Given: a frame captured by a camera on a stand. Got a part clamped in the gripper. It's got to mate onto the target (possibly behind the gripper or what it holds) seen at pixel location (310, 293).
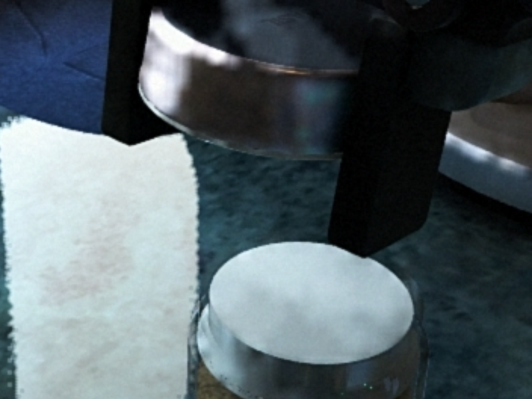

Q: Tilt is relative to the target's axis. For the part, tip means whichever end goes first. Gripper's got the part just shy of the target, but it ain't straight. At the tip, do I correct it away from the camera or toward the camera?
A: Away
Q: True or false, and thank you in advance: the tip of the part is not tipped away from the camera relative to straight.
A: True
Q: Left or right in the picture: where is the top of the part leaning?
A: Right
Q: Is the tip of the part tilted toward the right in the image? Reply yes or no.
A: no
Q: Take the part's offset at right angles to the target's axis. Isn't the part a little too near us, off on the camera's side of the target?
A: No
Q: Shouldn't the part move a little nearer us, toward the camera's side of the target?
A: Yes
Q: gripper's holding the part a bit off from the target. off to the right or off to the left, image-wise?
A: to the left
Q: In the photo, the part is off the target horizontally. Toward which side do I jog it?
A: The right side
